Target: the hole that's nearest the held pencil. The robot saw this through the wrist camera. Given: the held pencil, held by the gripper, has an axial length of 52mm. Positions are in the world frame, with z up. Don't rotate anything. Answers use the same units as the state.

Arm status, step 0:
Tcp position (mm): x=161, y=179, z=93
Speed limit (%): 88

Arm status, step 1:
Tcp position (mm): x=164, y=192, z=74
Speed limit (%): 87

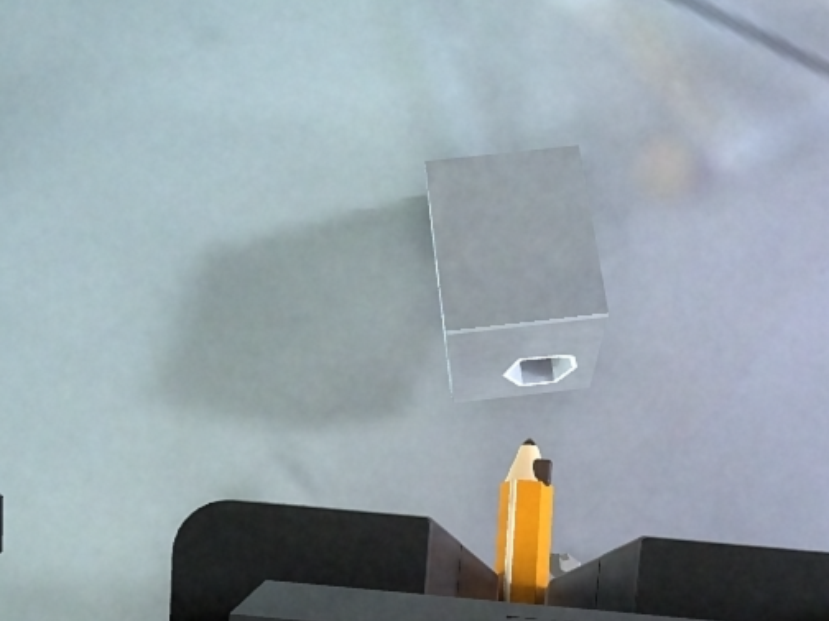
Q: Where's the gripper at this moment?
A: x=164, y=192, z=74
